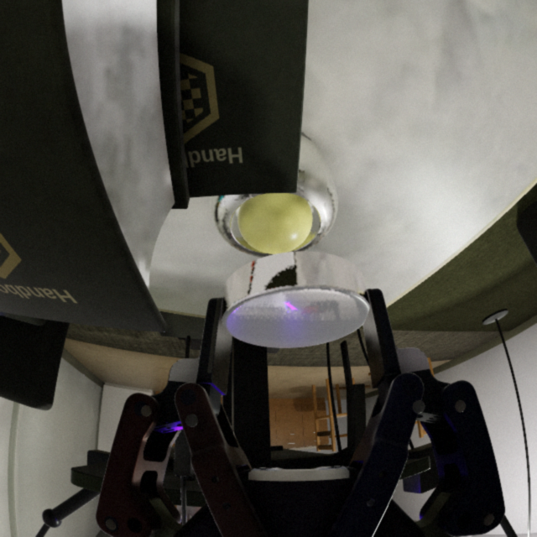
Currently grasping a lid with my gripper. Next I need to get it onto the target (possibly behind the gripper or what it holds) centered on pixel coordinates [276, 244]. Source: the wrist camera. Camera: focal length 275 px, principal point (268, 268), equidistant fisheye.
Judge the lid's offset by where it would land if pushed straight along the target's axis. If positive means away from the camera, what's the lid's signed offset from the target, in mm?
-2.7 mm
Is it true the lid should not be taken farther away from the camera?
No
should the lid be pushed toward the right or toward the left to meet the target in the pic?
toward the left
